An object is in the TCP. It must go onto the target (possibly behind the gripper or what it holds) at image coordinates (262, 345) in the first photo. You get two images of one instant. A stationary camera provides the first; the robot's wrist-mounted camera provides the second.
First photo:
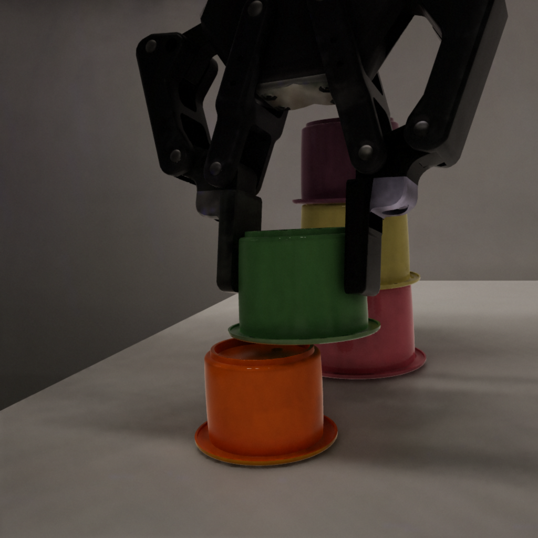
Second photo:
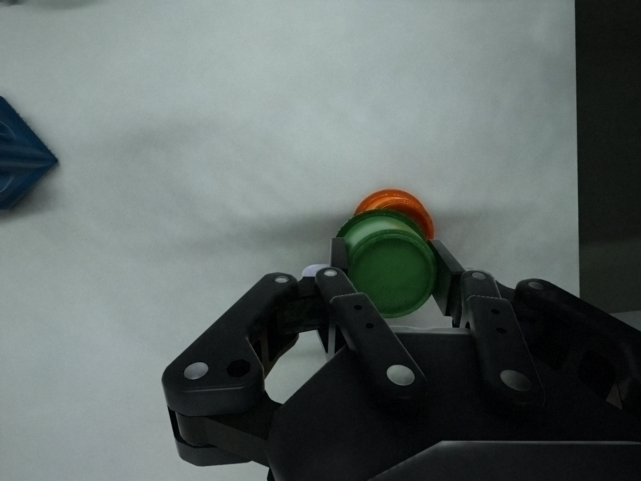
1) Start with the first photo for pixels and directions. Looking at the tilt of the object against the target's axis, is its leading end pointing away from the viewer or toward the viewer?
toward
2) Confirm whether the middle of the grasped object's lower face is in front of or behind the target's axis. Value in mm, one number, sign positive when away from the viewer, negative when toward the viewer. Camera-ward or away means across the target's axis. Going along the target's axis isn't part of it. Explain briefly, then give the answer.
The first photo: leading end at (303, 331), target at (262, 345)
The second photo: leading end at (379, 256), target at (398, 235)
Let g be the gap along the axis, d the offset away from the first photo's camera, and s the offset to the right in the first photo
s ≈ 15.2 mm
In the first photo it looks 4.5 mm out along the axis: 0.97 g + 0.24 d - 0.01 s = 4.5
In the second photo it looks -1.1 mm out along the axis: 0.24 g + 0.85 d - 0.47 s = -1.1
Solving: g = 3.3 mm, d = 6.2 mm
Final answer: 6.2
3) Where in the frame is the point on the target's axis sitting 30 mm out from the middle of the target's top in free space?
(258, 261)
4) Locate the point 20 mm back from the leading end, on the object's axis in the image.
(301, 276)
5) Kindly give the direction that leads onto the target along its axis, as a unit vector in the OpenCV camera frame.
[0.05, 0.99, 0.12]
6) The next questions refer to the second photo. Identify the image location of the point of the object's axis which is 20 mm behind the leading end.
(385, 266)
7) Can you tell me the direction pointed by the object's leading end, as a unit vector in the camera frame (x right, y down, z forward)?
[0.02, -0.21, 0.98]
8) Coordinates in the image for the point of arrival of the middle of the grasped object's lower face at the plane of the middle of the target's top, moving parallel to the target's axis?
(378, 255)
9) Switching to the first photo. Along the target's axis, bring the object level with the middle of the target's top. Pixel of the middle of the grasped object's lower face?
(304, 340)
